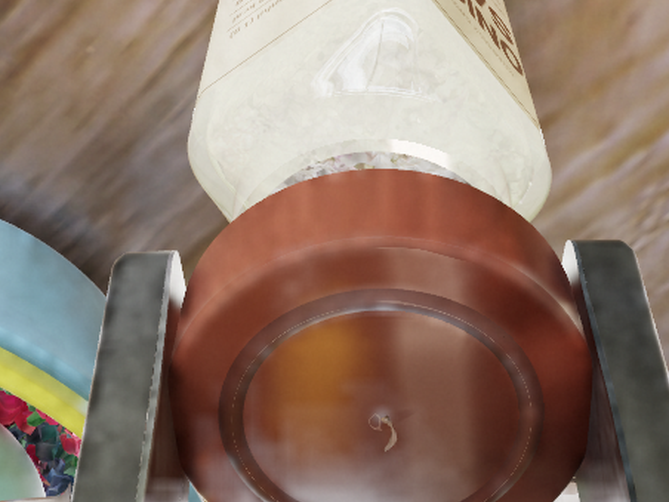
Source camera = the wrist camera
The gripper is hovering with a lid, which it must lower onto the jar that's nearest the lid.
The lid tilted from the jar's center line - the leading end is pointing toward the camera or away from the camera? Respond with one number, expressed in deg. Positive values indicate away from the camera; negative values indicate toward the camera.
1
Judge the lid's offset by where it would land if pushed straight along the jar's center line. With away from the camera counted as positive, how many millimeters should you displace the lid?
6 mm
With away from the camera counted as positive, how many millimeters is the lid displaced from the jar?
-6 mm
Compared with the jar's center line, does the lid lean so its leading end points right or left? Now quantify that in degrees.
0 deg
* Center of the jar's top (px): (373, 262)
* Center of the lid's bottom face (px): (377, 337)
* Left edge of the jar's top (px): (227, 266)
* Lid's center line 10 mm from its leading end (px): (380, 403)
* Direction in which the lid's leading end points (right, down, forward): [0.01, -0.43, 0.90]
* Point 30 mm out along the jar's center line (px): (380, 439)
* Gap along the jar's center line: 21 mm
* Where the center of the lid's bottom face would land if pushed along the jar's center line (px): (373, 223)
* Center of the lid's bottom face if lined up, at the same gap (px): (378, 380)
